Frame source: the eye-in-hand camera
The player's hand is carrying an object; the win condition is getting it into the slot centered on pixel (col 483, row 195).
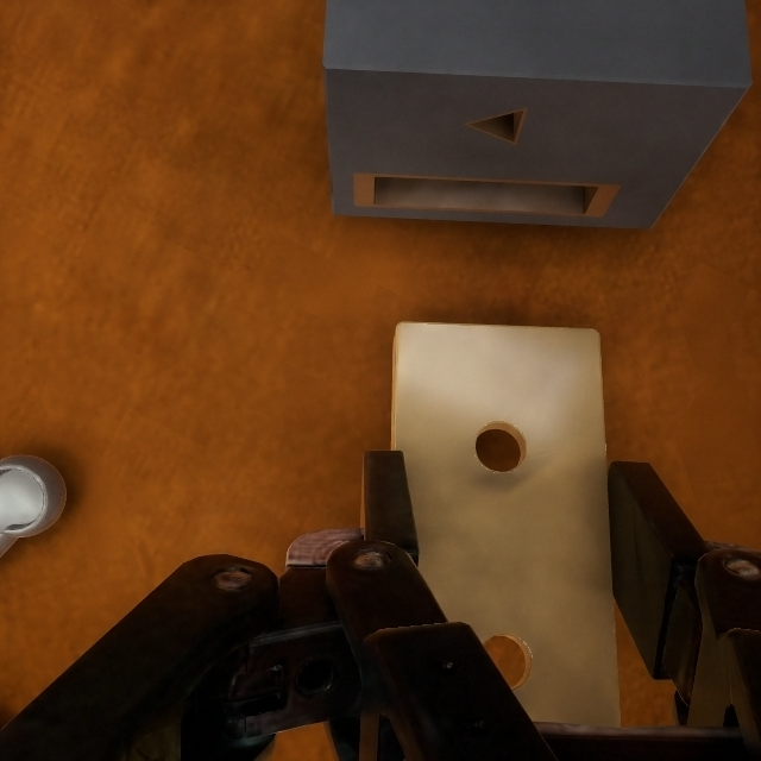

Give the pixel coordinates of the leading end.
(494, 332)
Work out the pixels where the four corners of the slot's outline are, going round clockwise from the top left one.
(374, 176), (599, 186), (584, 214), (373, 204)
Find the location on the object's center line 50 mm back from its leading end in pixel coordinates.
(498, 589)
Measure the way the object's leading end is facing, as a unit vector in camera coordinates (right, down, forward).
[0.02, -0.95, 0.30]
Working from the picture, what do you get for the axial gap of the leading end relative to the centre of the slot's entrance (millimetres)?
21.7 mm
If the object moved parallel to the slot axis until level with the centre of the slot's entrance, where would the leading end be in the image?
(494, 233)
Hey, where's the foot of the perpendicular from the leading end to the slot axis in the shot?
(482, 302)
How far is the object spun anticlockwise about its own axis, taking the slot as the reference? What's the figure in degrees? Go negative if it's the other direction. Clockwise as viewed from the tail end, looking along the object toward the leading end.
-1
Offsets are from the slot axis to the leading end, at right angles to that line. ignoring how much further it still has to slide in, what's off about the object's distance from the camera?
it's too far
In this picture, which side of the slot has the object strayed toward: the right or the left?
It has strayed toward the right.
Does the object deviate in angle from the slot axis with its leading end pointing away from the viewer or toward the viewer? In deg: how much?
away, 1 deg
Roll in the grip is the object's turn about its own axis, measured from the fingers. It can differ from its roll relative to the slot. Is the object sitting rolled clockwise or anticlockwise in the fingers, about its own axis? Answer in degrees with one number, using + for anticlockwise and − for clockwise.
1
